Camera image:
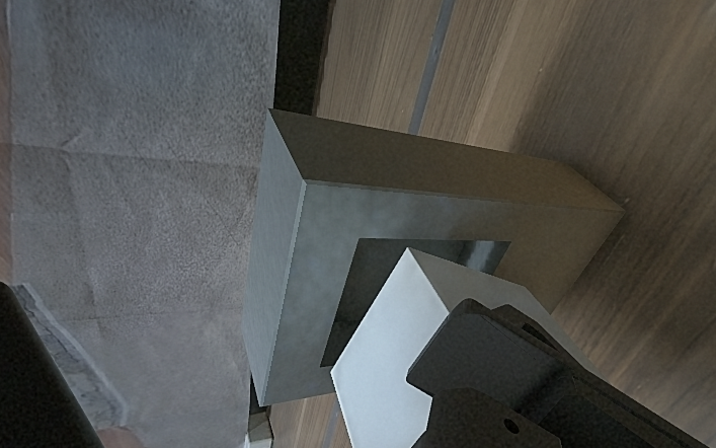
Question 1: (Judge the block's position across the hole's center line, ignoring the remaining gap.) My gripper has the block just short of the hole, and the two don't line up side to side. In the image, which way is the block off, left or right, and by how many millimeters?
Right, 1.0 mm
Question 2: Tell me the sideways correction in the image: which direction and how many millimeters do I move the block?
Left, 1.0 mm
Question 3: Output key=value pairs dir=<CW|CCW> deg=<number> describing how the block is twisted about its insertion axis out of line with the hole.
dir=CW deg=14
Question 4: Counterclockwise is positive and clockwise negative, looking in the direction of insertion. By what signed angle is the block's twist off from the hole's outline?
-14°
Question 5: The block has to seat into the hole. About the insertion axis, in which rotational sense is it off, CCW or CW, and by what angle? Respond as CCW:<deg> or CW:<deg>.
CW:14
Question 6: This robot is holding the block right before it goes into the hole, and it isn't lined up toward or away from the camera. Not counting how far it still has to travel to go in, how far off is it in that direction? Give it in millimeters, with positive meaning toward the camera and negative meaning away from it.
-5.7 mm
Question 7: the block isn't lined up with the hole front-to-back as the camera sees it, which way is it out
back, away from the camera
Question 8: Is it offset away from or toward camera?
Away
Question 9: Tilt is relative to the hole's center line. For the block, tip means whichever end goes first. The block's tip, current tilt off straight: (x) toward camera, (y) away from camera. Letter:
y
